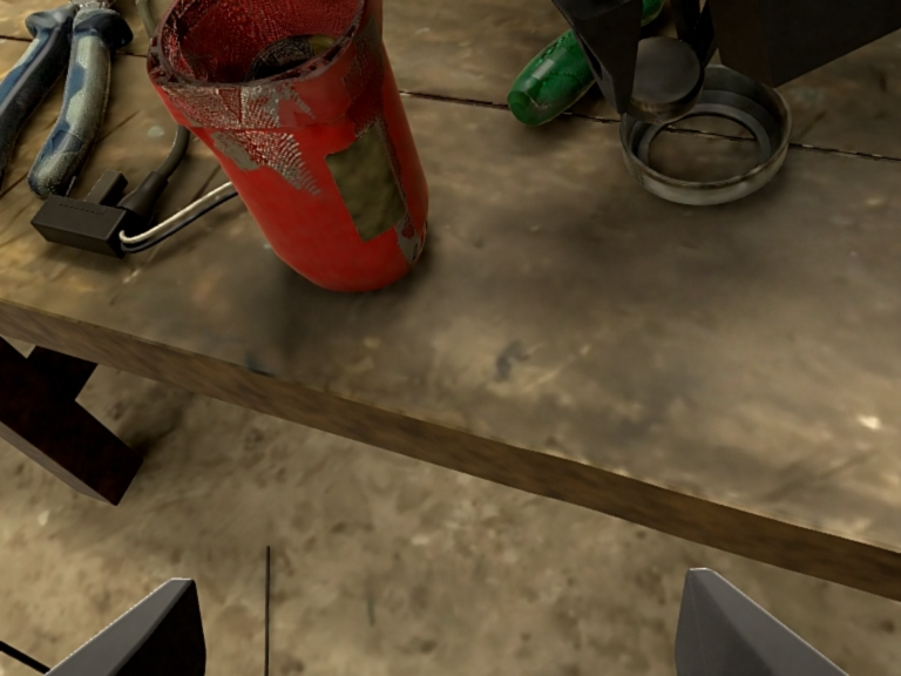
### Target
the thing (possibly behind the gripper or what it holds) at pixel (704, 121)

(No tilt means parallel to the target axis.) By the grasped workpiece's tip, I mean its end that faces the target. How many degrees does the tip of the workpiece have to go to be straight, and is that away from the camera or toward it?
13°, toward the camera

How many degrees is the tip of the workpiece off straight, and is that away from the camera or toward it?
13°, away from the camera

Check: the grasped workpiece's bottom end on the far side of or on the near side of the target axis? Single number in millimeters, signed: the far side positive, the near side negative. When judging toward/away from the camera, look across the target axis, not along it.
5

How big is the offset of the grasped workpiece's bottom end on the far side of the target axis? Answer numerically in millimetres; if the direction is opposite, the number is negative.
5

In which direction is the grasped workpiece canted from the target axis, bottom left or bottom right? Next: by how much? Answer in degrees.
Left, 4°

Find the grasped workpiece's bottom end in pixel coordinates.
[657, 88]

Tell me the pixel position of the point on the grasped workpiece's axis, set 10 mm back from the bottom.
[659, 71]

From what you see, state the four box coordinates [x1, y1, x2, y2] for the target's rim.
[624, 66, 787, 181]

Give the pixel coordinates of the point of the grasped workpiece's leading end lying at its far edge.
[659, 52]

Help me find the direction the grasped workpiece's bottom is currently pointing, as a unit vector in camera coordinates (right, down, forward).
[0.15, 0.33, 0.93]

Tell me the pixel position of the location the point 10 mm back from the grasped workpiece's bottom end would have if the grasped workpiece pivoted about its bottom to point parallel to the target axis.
[657, 67]

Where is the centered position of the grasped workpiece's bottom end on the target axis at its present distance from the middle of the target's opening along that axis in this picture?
[705, 95]

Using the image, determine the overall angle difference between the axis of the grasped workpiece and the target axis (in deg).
13°

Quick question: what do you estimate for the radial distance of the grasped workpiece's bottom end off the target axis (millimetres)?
18 mm
